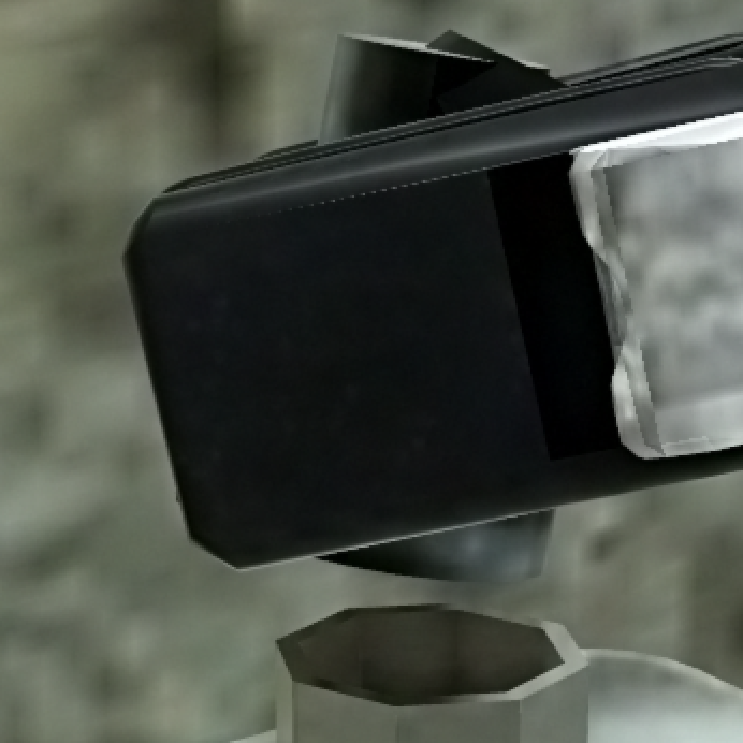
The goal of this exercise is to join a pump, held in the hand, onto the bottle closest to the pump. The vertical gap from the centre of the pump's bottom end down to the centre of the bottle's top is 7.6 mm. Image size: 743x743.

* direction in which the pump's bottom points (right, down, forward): [-0.14, 0.97, 0.21]
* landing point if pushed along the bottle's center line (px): (356, 652)
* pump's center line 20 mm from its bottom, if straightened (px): (357, 223)
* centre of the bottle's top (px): (429, 652)
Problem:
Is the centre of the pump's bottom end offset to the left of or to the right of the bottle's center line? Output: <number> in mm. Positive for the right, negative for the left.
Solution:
-4.6
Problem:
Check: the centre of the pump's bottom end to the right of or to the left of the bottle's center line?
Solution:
left
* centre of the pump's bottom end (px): (356, 538)
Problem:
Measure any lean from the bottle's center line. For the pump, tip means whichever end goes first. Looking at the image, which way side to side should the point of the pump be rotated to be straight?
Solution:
Right
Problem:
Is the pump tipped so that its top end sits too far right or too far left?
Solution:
right
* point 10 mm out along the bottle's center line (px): (431, 500)
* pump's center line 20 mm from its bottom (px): (411, 218)
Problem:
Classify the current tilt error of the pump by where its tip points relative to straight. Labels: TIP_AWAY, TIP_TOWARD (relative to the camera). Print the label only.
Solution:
TIP_TOWARD
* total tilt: 13°
